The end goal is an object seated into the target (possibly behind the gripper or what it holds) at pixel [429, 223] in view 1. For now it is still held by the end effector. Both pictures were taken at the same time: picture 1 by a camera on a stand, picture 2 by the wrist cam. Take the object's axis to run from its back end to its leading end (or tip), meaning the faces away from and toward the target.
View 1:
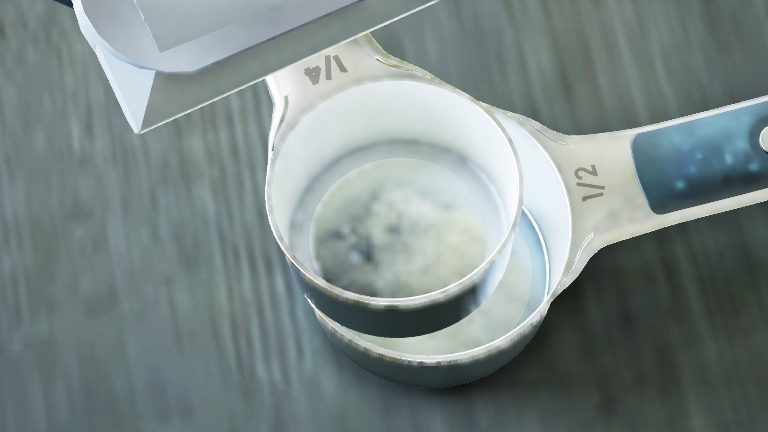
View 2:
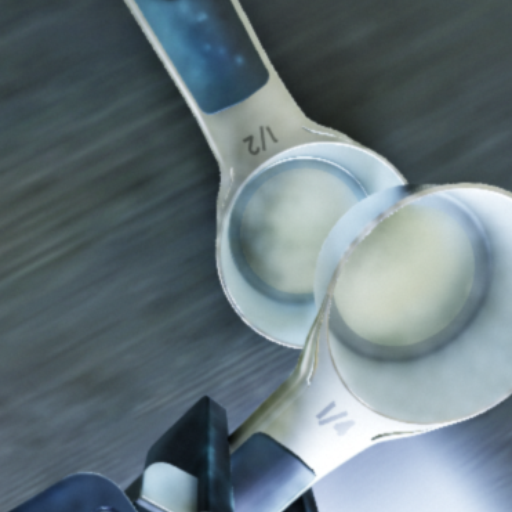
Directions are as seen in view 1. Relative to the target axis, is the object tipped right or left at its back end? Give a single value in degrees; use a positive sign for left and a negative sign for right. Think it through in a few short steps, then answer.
Leading end at [398, 238]
20 mm back along its center line: [395, 198]
If it were straight, that would be at [397, 204]
The difference has a component of 1.7 px left
At about 4.37 px/mm, that's 1.7 / 4.37 = 0.4 mm
Its back end leans asin(0.4 / 20) = 1° that way, so its leading end points right
So: +1
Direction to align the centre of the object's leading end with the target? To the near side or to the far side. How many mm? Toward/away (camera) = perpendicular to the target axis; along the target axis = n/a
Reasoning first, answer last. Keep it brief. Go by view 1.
View 1: leading end at [398, 238], target at [429, 223]
View 2: leading end at [404, 277], target at [326, 250]
Let g be the gap along the axis, d the offset away from view 1's camera, and s the offset to the right in view 1
s ≈ -7.6 mm
In view 1 it looks -3.2 mm out along the axis: 0.39 g + 0.92 d + 0.02 s = -3.2
In view 2 it looks 22.2 mm out along the axis: 0.35 g - 0.49 d - 0.8 s = 22.2
Solving: g = 26.0 mm, d = -14.3 mm
So: 14.3 mm to the far side
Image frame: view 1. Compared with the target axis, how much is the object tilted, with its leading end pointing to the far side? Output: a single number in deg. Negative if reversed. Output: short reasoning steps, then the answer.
If it were straight, the object would be seen about 23° from end-on
It's seen about 27° from end-on
Its back end leans 27 - 23 = 4° to the far side, so its leading end points to the near side
So: -4
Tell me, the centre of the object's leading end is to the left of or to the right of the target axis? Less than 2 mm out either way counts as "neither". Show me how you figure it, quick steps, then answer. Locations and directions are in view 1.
Leading end at [398, 238], target at [429, 223]
Gap along the axis ≈ 25.9 mm
Pushed straight in, it lands at [401, 278]
Its miss has a component of 30.6 px left
Scale that way ≈ 4.02 px/mm
Offset = 30.6 / 4.02 = 7.6 mm
So: Left
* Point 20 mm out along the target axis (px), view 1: [429, 191]
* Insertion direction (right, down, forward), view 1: [0.03, 0.39, 0.92]
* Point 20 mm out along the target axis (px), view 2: [345, 266]
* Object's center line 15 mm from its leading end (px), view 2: [428, 297]
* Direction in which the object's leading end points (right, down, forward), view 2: [-0.17, -0.27, 0.95]
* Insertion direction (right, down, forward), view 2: [-0.23, -0.22, 0.95]
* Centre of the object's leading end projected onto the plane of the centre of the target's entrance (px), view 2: [370, 256]
